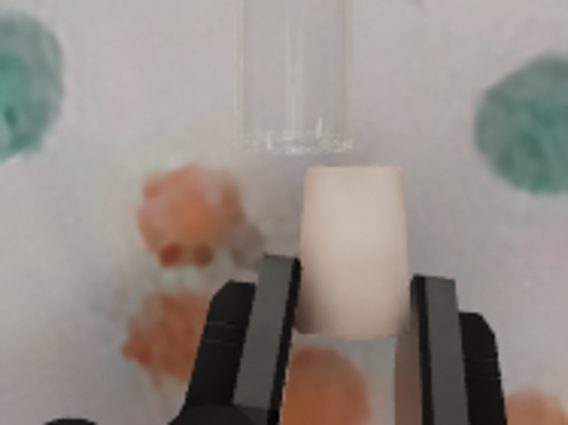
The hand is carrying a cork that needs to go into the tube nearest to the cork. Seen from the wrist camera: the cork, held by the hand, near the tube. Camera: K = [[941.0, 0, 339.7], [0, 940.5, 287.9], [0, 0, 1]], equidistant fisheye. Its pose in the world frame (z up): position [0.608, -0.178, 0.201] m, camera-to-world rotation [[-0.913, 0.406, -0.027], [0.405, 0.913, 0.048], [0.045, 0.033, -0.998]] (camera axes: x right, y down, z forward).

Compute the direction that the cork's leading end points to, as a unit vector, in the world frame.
[-0.41, -0.91, 0.04]

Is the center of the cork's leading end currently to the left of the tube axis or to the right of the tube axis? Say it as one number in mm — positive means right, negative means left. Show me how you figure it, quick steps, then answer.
Leading end at (354, 167), tube at (293, 146)
Gap along the axis ≈ 3.3 mm
Pushed straight in, it lands at (354, 147)
Its miss has a component of 61.3 px right
Scale that way ≈ 6.12 px/mm
Offset = 61.3 / 6.12 = 10.0 mm
=> 10.0

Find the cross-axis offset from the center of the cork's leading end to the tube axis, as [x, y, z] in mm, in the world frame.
[9.2, -4.1, 0.8]

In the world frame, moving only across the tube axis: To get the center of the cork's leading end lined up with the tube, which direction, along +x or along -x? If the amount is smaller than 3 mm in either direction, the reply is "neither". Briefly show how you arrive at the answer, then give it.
Move right ≈ -10.0 mm, along [-0.91, 0.41, 0.03]
Move to the far side ≈ -1.0 mm, along [-0.02, 0.01, -1.00]
x: -10.0 × -0.91 + -1.0 × -0.02 = 9.1 mm
=> +x

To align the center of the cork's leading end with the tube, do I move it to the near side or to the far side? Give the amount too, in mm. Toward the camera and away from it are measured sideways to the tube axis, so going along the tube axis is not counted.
Hard to tell from this view: probably between 8.0 mm to the near side and 9.0 mm to the far side. A closer look or another angle would help.
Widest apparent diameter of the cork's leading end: 98 px
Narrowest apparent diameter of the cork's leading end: 6 px
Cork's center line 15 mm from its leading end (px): (353, 259)
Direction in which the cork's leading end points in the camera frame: [0.01, -1.00, -0.07]
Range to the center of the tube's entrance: 15.4 cm
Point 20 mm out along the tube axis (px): (292, 269)
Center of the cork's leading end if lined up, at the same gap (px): (293, 166)
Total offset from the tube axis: 10.1 mm
